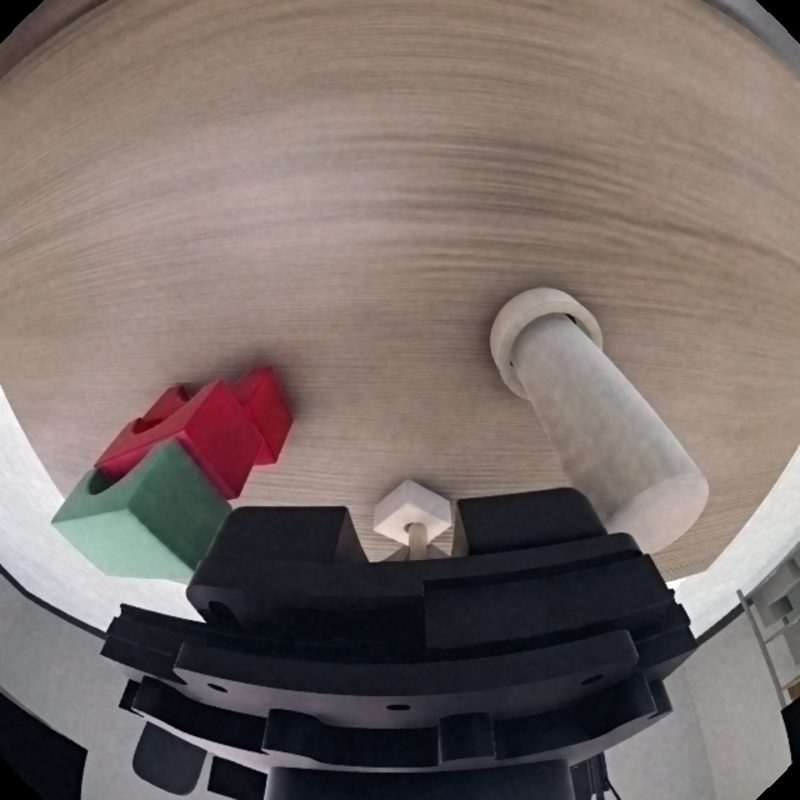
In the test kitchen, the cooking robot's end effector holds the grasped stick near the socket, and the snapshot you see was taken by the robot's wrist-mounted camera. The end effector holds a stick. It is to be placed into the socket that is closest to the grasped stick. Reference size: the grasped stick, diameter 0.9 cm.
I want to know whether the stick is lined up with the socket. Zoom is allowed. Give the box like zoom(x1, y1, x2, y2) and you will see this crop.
zoom(370, 460, 500, 590)
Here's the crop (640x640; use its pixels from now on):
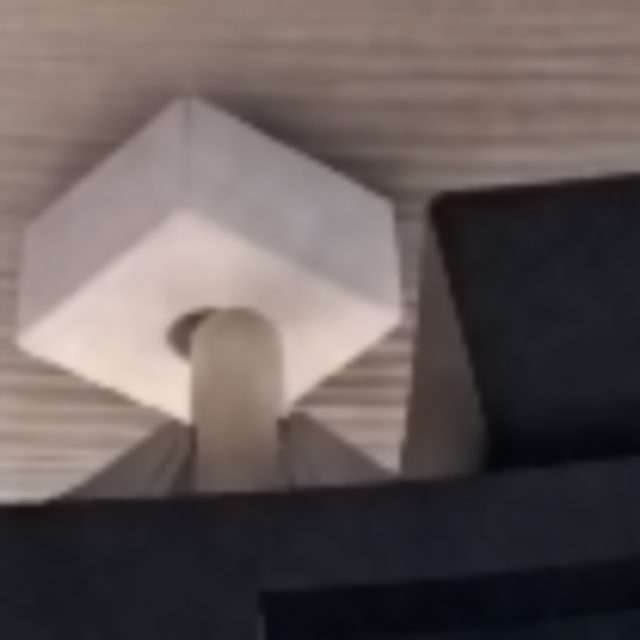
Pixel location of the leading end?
[236, 346]
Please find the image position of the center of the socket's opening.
[213, 339]
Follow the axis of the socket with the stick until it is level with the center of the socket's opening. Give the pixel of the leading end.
[236, 307]
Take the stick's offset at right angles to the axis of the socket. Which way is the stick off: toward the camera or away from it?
Toward the camera, 5.6 mm.
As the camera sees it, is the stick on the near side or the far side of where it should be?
the near side
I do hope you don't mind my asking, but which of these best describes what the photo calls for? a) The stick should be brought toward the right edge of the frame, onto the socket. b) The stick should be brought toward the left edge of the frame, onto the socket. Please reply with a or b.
b
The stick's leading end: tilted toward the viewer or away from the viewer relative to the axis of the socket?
away
